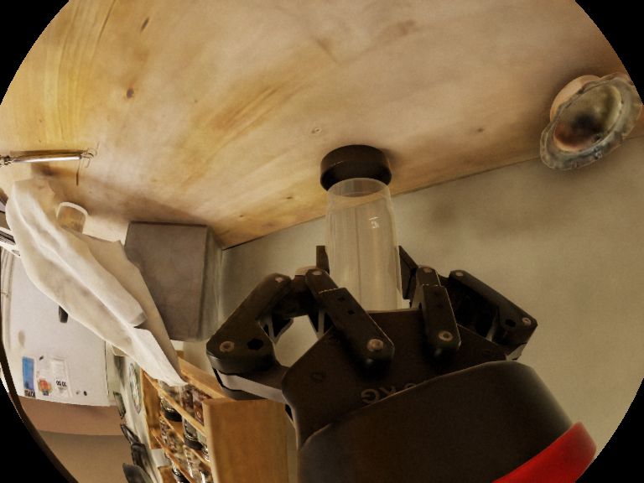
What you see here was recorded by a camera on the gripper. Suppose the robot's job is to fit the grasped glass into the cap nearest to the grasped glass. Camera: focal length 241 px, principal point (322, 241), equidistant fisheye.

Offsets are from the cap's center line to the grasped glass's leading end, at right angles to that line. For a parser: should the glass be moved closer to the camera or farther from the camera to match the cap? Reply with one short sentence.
It should be moved closer to the camera.
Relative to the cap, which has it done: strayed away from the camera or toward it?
away
